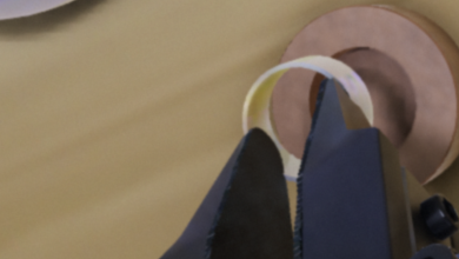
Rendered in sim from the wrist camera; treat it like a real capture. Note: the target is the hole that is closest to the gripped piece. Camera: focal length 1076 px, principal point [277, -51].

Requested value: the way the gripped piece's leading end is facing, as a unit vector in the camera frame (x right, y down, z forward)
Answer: [0.32, 0.00, 0.95]

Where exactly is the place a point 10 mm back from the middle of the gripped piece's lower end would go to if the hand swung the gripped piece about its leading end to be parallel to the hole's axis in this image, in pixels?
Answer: [296, 117]

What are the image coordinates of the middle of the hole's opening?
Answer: [361, 103]

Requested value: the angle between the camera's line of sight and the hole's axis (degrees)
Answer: 18.7°

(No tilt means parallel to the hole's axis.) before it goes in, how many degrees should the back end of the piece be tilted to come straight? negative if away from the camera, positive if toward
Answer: -2.5°

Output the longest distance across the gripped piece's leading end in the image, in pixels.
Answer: 115 px

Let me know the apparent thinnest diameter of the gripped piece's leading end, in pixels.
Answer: 107 px

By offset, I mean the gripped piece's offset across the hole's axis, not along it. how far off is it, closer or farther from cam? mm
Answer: closer, 2 mm

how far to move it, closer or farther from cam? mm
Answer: farther, 2 mm

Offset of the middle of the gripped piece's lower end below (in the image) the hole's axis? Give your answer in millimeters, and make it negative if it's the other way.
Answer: 0

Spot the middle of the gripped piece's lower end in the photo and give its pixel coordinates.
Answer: [317, 112]

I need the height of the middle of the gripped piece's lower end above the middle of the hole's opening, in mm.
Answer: 29 mm

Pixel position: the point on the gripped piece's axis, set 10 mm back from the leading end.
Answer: [300, 121]

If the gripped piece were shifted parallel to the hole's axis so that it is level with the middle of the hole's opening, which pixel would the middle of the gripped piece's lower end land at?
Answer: [369, 99]

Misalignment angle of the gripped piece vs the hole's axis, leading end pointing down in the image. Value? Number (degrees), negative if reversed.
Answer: -4.1

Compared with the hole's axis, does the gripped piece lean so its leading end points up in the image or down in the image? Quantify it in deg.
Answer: up, 4.1°
